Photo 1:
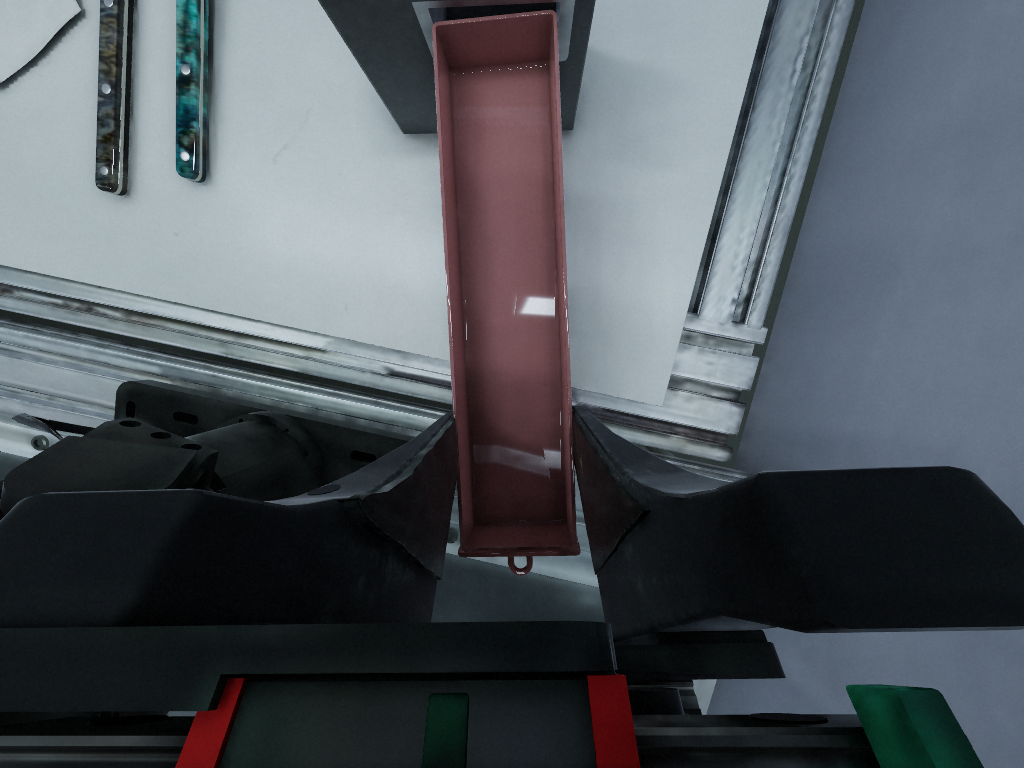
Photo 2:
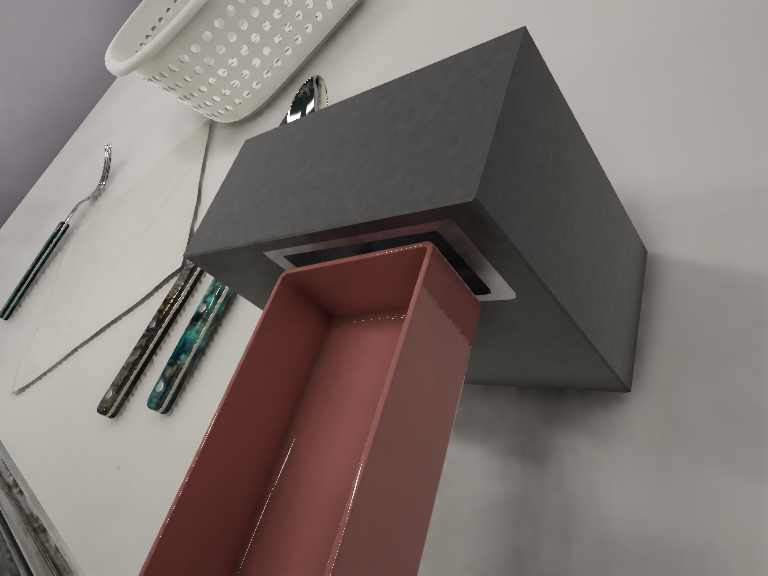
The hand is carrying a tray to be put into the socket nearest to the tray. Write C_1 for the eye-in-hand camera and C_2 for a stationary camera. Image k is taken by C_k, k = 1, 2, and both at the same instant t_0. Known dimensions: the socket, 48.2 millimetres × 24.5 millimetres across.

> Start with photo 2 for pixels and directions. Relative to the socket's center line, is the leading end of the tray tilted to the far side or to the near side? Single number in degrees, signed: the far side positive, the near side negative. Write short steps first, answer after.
If it were straight, the tray would be seen about 65° from end-on
It's seen about 59° from end-on
Its tail end leans 65 - 59 = 6° to the near side, so its leading end points to the far side
Final answer: 6
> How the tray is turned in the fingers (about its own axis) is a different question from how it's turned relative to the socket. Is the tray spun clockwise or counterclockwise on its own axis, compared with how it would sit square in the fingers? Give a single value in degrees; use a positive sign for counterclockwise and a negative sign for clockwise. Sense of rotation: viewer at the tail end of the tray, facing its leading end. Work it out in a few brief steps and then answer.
Across its leading end, its midline runs from (350, 255) to (404, 310)
Square in the fingers, that would run from (350, 255) to (403, 310)
So it's rolled about 1° counterclockwise
Final answer: 1
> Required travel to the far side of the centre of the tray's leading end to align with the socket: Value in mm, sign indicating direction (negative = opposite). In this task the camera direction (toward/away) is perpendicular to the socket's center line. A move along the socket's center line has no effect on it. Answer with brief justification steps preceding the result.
Photo 2: leading end at (378, 284), socket at (382, 273)
Photo 1: leading end at (496, 42), socket at (497, 34)
Let g be the gap along the axis, d the offset away from photo 2's camera, and s the offset to the right in photo 2
s ≈ 0.0 mm
In photo 2 it looks 2.6 mm out along the axis: 0.89 g + 0.45 d = 2.6
In photo 1 it looks -0.2 mm across the axis (right is positive): -0.65 d + 0.76 s = -0.2
Solving: g = 2.8 mm, d = 0.3 mm
Final answer: -0.3
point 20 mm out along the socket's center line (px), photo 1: (496, 89)
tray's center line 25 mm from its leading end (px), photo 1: (499, 107)
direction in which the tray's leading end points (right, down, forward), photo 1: [-0.05, -1.00, -0.05]
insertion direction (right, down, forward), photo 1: [0.02, -0.99, -0.12]
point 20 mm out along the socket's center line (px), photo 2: (355, 349)
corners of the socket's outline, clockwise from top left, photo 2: (282, 256), (436, 230), (495, 294), (344, 304)
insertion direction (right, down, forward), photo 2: [0.30, -0.85, 0.43]
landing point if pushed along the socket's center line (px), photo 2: (382, 274)
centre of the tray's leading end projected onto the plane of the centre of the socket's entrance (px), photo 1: (496, 34)
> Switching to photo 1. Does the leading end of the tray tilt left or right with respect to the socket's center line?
left
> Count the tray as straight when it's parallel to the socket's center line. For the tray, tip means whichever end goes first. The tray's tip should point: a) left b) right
b
